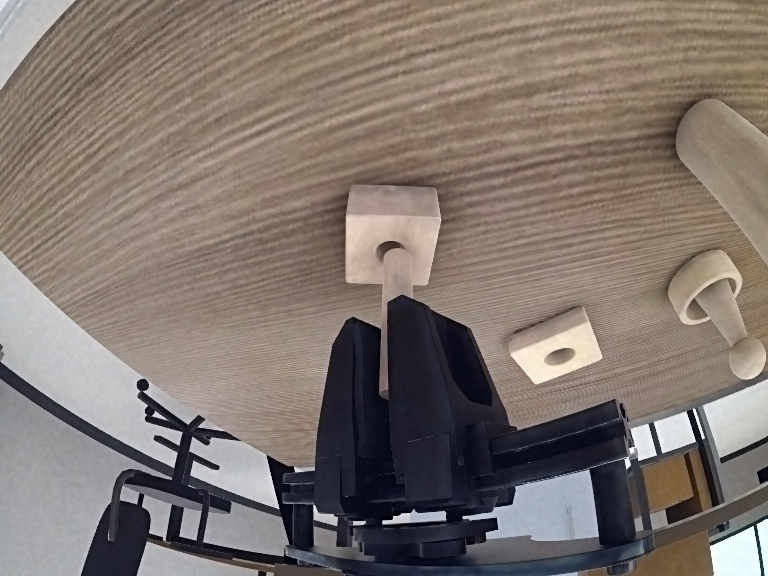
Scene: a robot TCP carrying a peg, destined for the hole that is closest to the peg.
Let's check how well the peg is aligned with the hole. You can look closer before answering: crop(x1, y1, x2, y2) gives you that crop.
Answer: crop(350, 220, 450, 320)
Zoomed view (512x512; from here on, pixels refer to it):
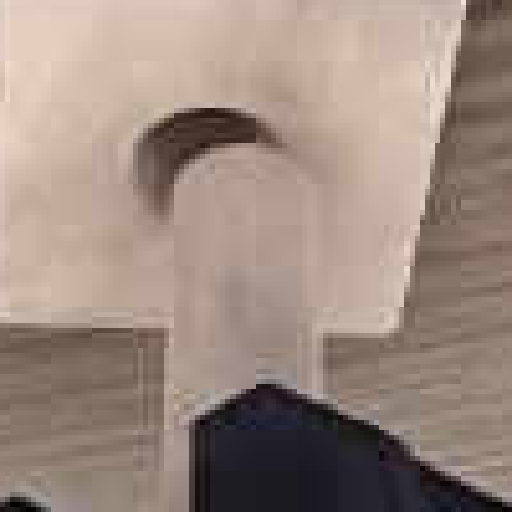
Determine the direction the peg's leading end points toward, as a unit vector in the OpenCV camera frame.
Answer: [0.03, -0.79, 0.61]
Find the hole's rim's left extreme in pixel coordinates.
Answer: (131,171)
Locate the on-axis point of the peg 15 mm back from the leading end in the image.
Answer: (243,381)
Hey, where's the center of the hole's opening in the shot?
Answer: (210,170)
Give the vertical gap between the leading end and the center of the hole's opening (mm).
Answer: 1.6 mm
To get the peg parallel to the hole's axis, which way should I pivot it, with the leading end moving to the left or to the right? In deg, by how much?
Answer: Left, 1°
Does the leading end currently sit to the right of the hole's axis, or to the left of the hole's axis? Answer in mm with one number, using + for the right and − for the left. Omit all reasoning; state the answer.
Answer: 2.1
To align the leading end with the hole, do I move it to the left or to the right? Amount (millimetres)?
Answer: Left, 2.1 mm
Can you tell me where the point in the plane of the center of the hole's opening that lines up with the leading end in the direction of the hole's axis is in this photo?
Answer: (244,169)
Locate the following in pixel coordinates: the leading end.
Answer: (244,187)
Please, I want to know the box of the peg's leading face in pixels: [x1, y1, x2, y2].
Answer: [172, 137, 316, 234]
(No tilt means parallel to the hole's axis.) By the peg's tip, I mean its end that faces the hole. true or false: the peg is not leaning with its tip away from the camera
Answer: true
